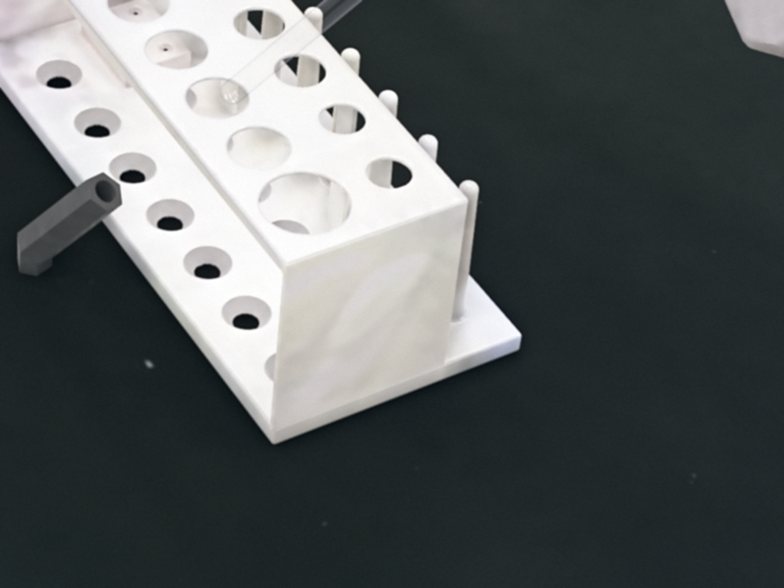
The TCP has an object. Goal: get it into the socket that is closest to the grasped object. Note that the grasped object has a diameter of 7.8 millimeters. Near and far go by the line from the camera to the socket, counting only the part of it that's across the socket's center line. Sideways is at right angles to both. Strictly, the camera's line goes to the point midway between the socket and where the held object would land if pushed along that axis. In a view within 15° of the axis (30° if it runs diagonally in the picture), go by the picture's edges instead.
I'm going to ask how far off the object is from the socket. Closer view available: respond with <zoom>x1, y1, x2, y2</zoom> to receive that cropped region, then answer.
<zoom>20, 0, 280, 260</zoom>
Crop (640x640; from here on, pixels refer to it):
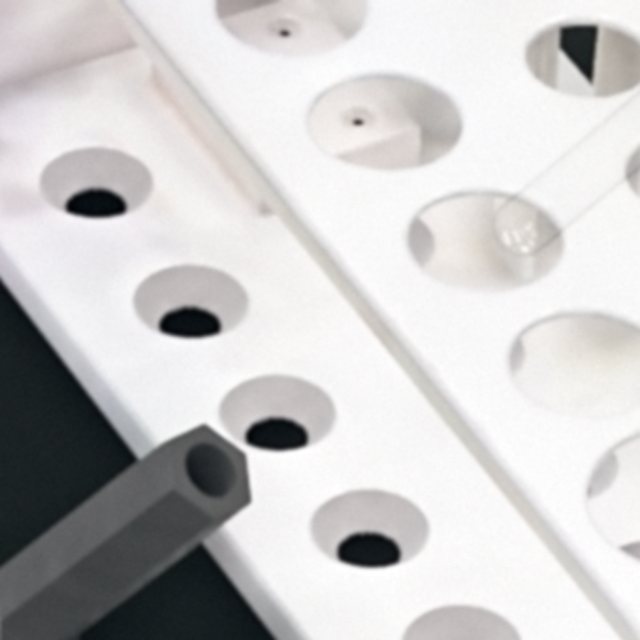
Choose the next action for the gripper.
It's lined up and straight, so slide it straight in.
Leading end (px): [509, 238]
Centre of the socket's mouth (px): [210, 470]
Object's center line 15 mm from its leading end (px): [569, 187]
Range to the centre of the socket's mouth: 100.5 cm
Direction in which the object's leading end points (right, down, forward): [-0.57, 0.39, 0.72]
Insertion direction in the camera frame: [-0.60, 0.38, 0.71]
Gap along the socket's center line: 76 mm
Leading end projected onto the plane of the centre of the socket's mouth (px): [210, 467]
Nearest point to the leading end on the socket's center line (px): [509, 241]
